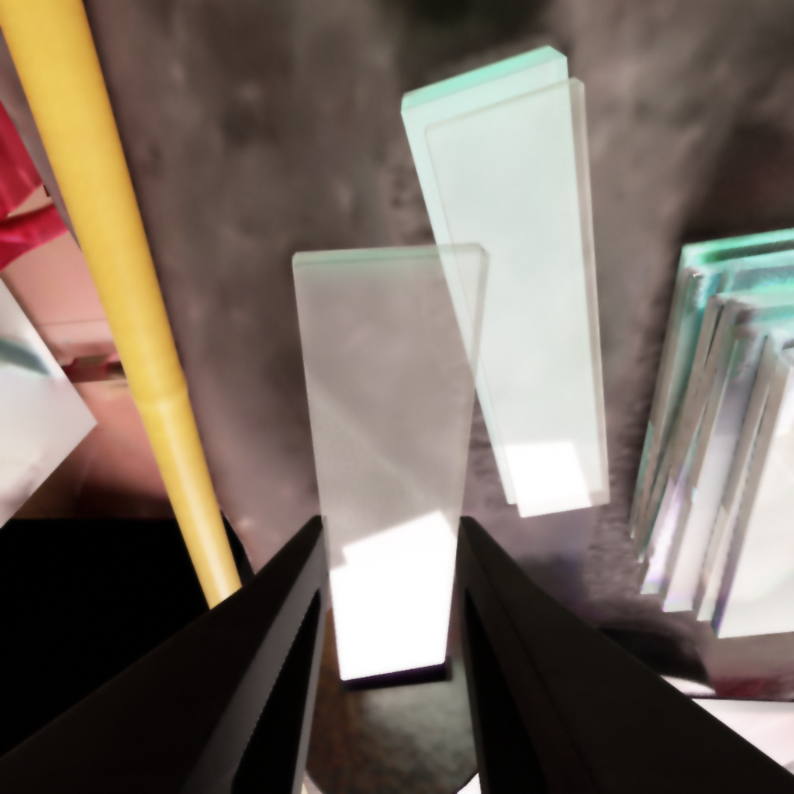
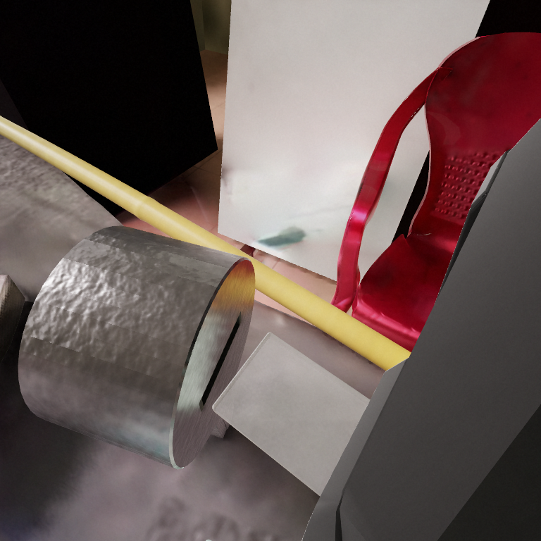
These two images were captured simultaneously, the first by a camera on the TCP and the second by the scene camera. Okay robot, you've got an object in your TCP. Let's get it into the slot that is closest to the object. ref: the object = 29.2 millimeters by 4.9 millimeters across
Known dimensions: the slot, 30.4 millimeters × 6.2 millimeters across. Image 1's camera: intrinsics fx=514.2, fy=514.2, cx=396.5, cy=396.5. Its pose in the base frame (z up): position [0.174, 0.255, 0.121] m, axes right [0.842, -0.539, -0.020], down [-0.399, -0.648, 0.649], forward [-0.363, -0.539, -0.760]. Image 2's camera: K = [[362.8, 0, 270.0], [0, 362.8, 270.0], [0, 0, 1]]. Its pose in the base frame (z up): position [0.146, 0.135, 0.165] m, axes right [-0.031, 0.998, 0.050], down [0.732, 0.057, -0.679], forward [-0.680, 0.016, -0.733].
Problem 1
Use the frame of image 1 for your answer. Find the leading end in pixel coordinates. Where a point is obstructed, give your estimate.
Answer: (392, 663)
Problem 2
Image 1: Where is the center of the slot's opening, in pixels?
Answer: (394, 674)
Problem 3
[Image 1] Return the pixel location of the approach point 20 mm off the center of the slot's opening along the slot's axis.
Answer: (371, 644)
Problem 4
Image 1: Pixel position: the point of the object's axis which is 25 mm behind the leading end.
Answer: (392, 611)
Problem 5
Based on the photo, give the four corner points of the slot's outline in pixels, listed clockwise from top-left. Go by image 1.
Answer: (345, 669), (444, 657), (446, 680), (344, 692)
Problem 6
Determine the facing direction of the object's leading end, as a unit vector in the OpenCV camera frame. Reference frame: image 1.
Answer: [-0.01, 0.82, 0.58]
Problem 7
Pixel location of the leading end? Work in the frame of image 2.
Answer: (241, 369)
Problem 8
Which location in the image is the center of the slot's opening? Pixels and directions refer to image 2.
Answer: (222, 357)
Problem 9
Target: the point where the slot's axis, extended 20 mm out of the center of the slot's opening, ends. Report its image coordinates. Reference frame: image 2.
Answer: (282, 376)
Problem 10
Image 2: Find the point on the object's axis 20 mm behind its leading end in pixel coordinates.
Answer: (295, 408)
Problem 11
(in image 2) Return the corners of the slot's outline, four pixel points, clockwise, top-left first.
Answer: (239, 315), (239, 325), (203, 406), (201, 398)
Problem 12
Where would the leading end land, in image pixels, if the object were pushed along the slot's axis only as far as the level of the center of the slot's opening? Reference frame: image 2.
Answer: (220, 362)
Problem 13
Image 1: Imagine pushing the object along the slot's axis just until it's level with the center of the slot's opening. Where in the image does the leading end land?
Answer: (399, 673)
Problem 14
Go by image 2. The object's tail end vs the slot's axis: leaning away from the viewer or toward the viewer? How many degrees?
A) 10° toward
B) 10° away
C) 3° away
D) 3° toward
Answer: D
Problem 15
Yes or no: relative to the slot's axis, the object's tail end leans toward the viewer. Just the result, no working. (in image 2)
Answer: yes
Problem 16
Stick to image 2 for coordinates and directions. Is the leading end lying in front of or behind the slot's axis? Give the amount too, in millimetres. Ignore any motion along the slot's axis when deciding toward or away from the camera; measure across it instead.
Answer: 0.5 mm in front
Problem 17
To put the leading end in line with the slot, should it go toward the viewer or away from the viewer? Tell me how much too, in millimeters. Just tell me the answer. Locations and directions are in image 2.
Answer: 0.5 mm away
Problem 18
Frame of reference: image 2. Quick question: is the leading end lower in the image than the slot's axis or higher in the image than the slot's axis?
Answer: lower
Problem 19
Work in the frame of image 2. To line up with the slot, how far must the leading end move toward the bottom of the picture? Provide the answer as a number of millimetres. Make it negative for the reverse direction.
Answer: -1.5
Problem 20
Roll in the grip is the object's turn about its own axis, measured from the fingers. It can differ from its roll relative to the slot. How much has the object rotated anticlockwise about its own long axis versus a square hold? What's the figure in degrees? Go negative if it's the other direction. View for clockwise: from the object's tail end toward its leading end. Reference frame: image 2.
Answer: 10
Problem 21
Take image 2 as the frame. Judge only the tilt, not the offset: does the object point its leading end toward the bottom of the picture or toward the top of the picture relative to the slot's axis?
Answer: up
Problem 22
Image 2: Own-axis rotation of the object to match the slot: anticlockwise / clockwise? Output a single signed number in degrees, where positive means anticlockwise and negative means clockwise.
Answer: -11
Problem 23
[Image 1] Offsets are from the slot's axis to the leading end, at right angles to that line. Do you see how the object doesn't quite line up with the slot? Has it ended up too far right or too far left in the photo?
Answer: It's ended up too far right.
